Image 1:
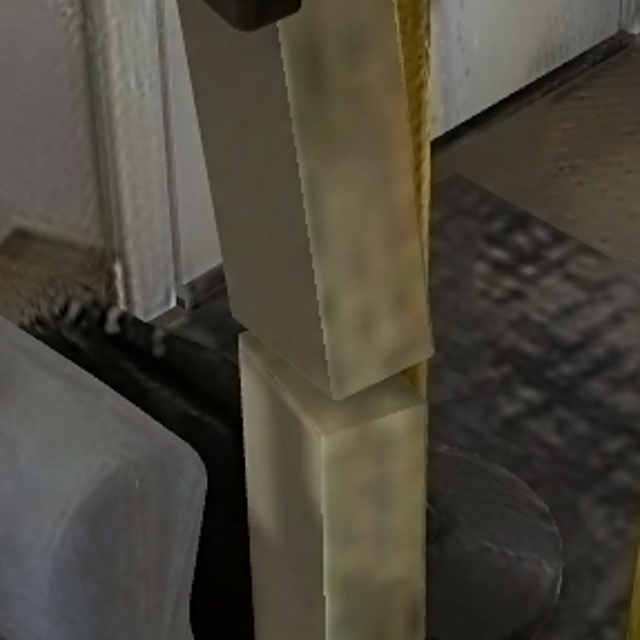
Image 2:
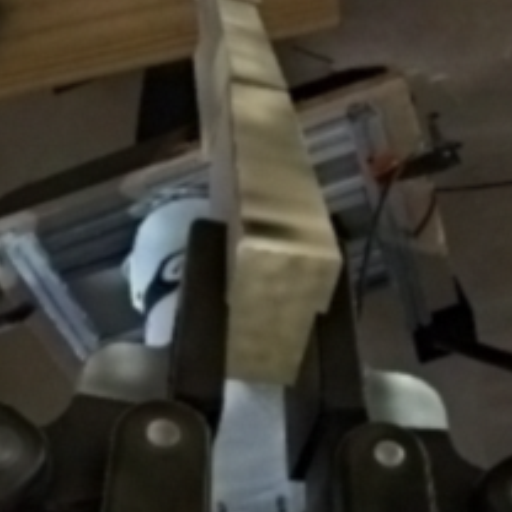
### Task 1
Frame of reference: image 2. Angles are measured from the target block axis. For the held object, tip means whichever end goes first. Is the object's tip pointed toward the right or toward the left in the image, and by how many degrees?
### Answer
Toward the right, 1.5°
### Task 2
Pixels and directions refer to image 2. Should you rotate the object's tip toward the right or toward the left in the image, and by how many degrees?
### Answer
Toward the left, 1.5°
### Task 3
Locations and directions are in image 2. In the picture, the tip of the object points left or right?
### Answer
right
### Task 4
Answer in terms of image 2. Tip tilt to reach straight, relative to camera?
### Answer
5.4° toward the camera.
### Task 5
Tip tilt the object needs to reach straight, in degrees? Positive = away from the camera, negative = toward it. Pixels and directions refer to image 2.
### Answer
-5.4°
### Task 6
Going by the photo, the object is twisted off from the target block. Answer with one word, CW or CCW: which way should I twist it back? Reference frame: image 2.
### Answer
CW
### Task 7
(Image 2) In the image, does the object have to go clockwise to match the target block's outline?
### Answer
Yes.
